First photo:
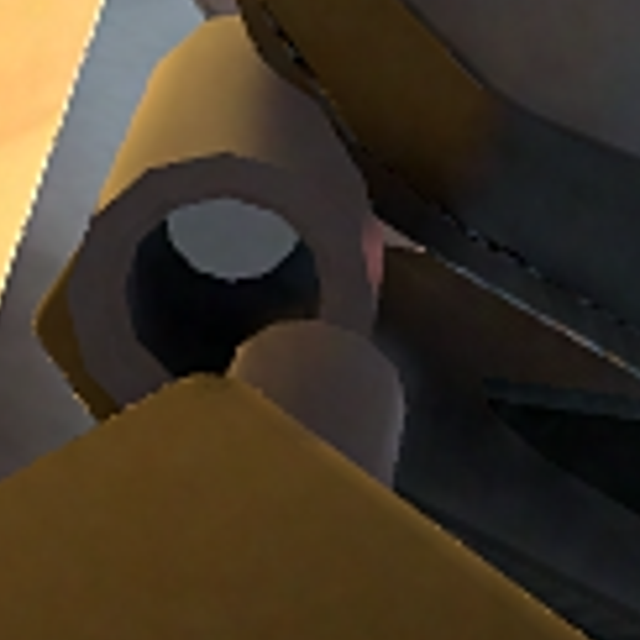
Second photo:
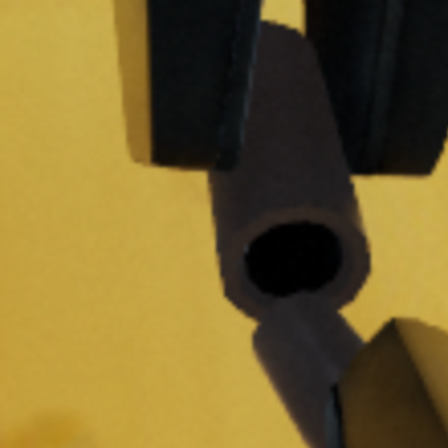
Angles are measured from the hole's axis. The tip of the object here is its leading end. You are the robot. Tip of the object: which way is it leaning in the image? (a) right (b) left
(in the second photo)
b

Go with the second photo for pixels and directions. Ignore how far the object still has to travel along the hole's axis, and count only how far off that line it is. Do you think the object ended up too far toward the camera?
Yes

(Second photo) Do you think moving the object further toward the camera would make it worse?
Yes

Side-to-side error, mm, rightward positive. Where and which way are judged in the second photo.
-1 mm

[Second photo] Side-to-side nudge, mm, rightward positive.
1 mm

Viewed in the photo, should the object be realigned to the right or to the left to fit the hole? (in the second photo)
Right
